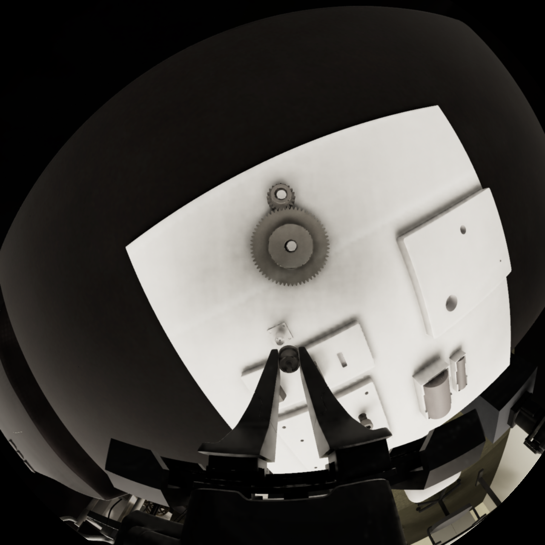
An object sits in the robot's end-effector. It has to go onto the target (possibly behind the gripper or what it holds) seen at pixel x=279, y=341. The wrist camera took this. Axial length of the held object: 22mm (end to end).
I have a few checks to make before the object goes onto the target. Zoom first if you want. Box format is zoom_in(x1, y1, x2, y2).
zoom_in(230, 310, 330, 410)
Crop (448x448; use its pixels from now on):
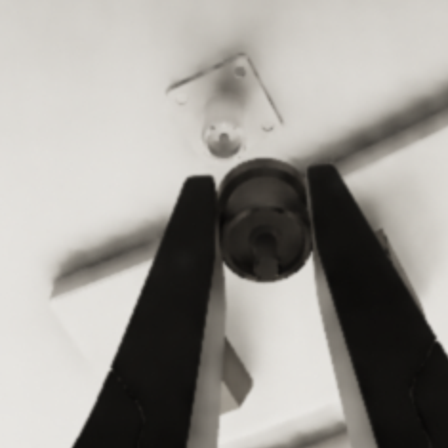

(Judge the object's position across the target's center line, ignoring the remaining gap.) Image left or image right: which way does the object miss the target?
Image right

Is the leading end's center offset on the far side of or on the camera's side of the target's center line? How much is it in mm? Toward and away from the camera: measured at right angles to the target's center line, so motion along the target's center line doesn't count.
Camera's side, 1 mm

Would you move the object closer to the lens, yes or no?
No
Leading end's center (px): [263, 198]
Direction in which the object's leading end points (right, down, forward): [0.04, -0.10, 0.99]
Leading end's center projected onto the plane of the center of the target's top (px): [259, 138]
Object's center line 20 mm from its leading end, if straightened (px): [267, 261]
